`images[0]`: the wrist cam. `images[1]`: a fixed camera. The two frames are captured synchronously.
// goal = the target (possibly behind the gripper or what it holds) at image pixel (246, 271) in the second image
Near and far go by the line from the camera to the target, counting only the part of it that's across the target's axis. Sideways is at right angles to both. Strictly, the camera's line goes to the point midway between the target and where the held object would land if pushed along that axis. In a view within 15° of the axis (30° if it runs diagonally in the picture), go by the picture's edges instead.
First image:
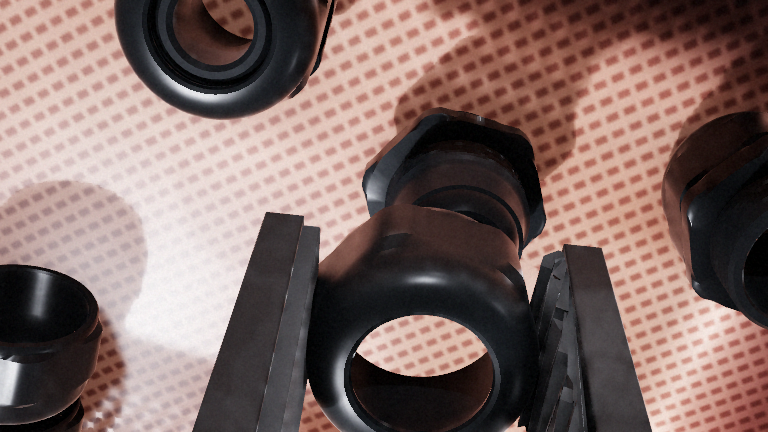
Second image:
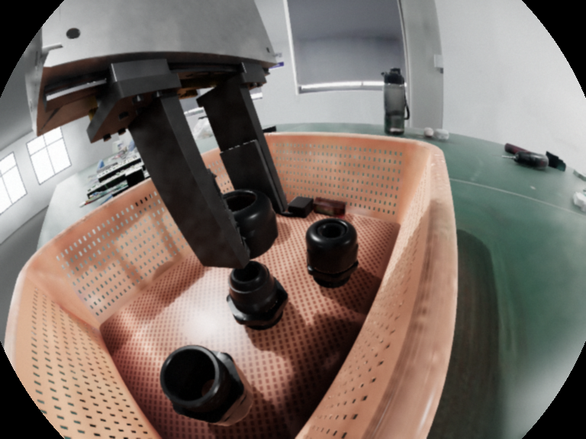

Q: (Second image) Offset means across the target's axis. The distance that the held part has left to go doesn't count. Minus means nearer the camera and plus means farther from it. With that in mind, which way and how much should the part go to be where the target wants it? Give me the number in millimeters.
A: -6.5 mm

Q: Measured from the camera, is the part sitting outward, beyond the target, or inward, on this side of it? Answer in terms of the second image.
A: Outward

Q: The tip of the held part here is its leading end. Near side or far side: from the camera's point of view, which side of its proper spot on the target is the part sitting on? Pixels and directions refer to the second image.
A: Far side

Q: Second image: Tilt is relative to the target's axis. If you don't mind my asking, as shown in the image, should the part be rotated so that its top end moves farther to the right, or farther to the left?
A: Its top end should move 2° farther to the left.

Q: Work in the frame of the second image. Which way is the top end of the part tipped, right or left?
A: It's tipped right.

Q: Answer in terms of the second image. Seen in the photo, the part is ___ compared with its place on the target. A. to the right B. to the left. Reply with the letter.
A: A
